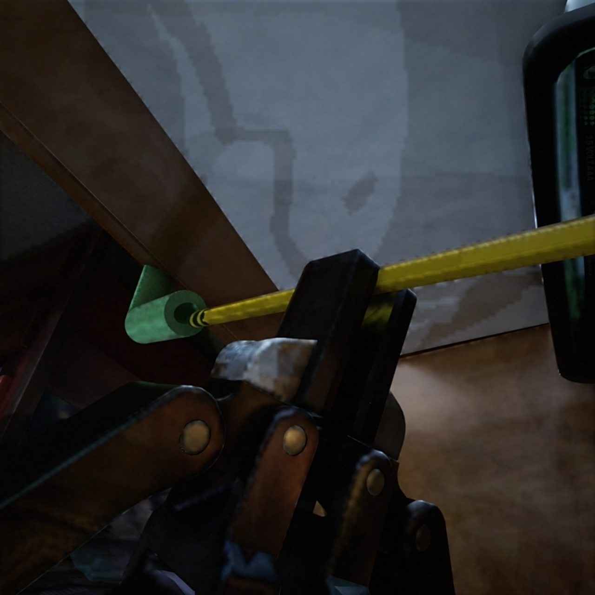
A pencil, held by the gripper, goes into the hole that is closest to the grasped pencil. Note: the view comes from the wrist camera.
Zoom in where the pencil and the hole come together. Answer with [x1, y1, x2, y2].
[170, 280, 270, 380]
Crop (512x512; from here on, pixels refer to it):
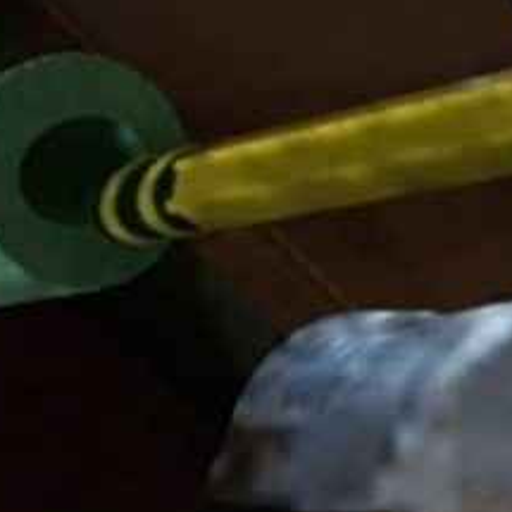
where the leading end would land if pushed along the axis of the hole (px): (95, 215)
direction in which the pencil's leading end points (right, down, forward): [-0.59, 0.13, 0.79]
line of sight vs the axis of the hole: 23°
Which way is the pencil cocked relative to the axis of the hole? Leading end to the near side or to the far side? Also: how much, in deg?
near side, 1°
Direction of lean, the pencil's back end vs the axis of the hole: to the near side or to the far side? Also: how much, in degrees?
far side, 1°
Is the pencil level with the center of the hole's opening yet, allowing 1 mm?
no
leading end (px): (134, 206)
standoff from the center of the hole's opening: 7.6 mm
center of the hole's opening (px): (83, 170)
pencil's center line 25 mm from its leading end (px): (291, 172)
